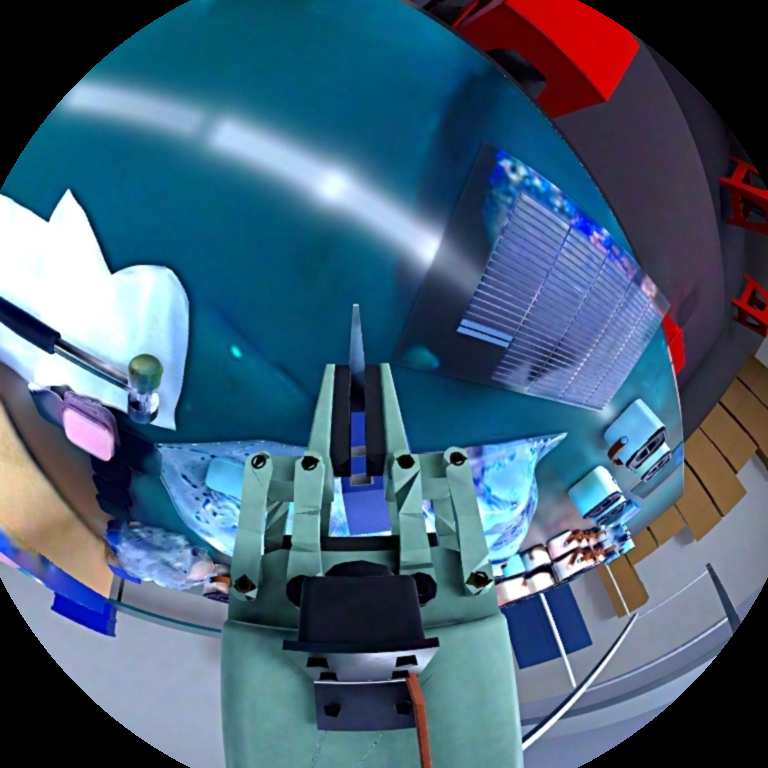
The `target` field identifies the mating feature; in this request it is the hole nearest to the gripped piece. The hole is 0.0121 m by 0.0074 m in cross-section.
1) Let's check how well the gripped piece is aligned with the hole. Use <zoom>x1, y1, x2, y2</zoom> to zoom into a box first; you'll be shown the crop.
<zoom>300, 350, 420, 470</zoom>
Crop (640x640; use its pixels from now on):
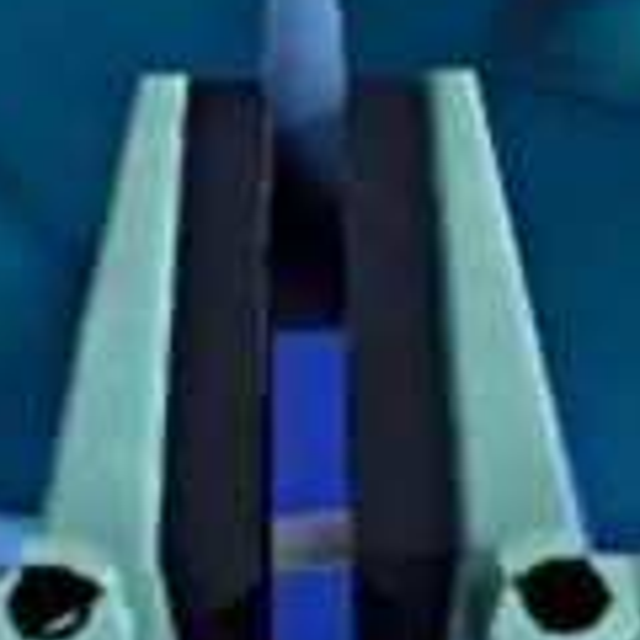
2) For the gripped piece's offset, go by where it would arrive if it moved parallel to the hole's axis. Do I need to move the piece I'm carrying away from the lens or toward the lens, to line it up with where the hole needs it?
I need to move it toward the lens.
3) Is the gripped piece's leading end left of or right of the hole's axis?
Right
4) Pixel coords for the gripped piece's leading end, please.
(311, 320)
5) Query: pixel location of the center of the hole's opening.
(308, 542)
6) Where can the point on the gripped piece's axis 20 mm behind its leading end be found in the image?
(306, 166)
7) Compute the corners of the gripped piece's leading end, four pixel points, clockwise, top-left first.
(271, 308), (349, 306), (350, 331), (271, 333)
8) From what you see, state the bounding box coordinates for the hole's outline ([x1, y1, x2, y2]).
[254, 513, 363, 571]
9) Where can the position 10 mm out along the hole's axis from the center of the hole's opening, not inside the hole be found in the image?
(304, 486)
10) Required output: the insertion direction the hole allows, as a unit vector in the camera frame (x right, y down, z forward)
[-0.02, 0.79, 0.61]
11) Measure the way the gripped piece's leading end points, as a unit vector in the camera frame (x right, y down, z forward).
[-0.03, 0.79, 0.61]
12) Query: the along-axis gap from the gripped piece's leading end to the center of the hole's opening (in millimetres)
34.0
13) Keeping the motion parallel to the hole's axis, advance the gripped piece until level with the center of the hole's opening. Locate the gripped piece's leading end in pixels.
(322, 530)
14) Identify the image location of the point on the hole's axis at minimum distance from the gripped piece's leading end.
(294, 332)
